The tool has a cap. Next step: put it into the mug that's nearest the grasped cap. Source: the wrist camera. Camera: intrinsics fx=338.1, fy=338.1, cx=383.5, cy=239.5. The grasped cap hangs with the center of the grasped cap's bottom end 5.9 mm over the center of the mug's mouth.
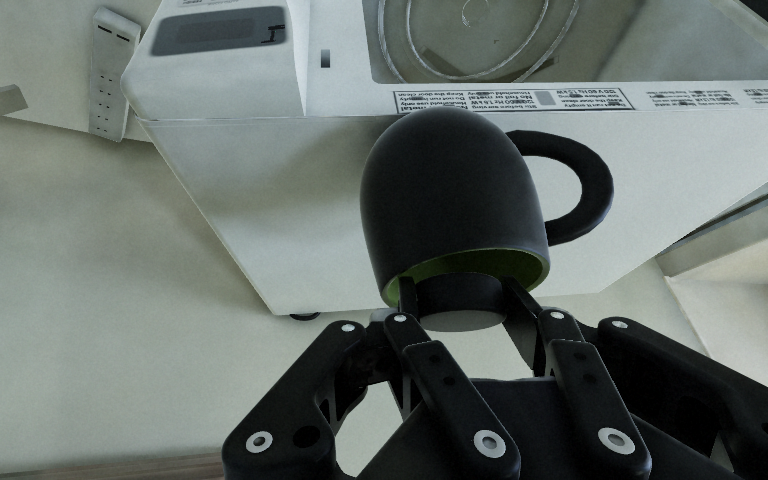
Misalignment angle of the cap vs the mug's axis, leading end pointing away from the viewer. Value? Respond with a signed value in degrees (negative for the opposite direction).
-2
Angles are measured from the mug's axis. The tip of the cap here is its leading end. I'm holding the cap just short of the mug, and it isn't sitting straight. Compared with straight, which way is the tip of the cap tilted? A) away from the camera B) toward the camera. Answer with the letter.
B
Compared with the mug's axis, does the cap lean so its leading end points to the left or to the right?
right
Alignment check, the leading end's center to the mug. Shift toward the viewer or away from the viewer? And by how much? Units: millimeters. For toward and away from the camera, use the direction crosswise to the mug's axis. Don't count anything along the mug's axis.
away, 17.9 mm
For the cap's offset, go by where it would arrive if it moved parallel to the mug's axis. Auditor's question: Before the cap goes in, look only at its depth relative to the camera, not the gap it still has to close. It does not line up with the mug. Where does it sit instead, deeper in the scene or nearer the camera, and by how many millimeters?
Nearer the camera, 17.9 mm
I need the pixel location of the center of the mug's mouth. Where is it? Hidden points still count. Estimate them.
(463, 288)
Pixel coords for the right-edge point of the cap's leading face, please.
(501, 283)
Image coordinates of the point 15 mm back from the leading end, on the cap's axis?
(458, 318)
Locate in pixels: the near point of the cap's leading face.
(450, 271)
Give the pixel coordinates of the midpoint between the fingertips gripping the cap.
(453, 296)
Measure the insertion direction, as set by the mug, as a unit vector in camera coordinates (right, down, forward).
[-0.09, -0.85, 0.52]
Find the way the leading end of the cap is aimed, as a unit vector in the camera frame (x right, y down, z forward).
[0.00, -0.88, 0.47]
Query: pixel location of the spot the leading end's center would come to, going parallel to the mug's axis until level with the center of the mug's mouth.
(452, 276)
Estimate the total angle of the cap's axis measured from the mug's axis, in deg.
6°
